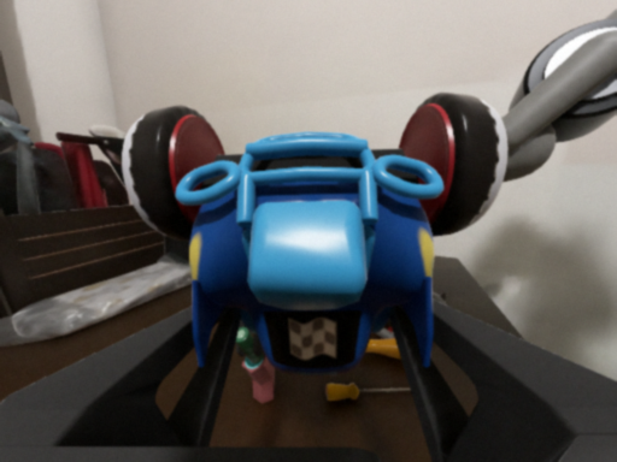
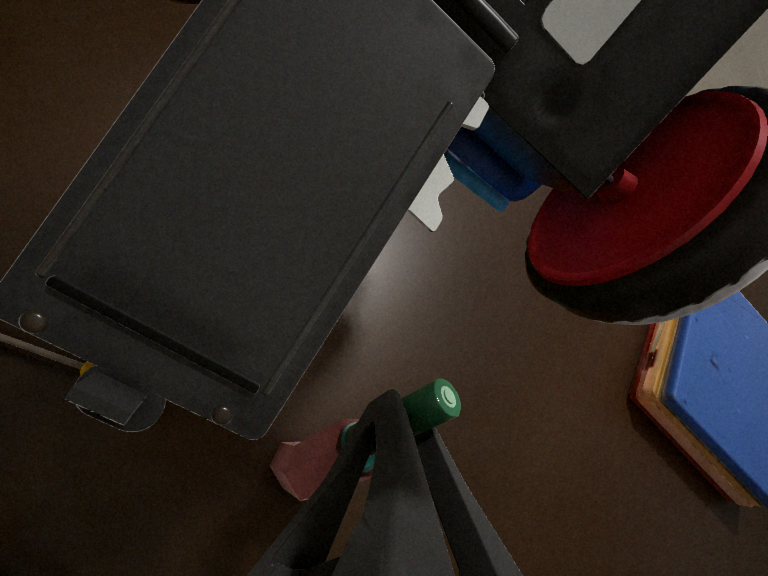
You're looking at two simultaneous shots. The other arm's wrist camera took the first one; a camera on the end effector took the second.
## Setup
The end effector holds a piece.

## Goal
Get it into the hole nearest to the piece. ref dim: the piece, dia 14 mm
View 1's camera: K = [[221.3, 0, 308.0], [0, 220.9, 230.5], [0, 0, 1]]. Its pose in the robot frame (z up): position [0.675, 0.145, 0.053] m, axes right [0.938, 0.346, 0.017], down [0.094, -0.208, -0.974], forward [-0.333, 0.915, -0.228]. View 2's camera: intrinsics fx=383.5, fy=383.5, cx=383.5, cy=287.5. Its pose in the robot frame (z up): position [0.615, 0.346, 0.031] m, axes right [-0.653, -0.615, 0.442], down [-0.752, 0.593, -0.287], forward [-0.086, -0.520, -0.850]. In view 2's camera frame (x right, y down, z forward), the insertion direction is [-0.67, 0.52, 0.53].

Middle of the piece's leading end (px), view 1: (256, 356)
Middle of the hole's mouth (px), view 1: (254, 358)
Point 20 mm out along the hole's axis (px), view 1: (248, 349)
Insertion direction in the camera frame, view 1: [0.14, 0.78, 0.61]
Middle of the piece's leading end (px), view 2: (357, 442)
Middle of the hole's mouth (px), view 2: (360, 446)
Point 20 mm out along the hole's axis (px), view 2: (393, 431)
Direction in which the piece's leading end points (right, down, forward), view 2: [-0.68, 0.53, 0.51]
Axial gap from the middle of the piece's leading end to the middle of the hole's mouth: 2.1 mm
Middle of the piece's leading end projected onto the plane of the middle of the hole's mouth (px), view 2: (354, 444)
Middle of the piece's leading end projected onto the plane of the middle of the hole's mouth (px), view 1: (257, 357)

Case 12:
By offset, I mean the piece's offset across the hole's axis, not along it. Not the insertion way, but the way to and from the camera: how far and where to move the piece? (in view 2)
2.8 mm farther from the camera

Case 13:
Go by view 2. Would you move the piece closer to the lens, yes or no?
No

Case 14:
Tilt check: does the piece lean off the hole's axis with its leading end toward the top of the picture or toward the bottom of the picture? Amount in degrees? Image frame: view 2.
0°
